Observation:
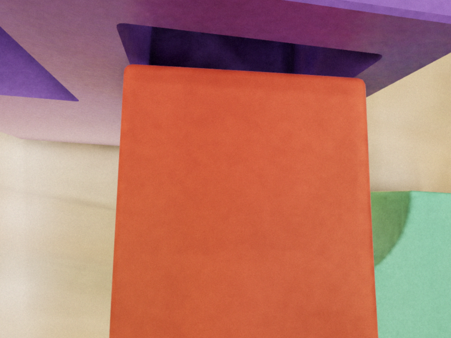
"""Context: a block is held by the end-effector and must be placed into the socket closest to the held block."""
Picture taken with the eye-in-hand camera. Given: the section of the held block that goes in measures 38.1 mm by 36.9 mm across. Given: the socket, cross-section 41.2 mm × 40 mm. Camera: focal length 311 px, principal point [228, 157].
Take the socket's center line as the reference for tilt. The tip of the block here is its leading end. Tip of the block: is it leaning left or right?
Left.
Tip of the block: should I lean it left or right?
Right.
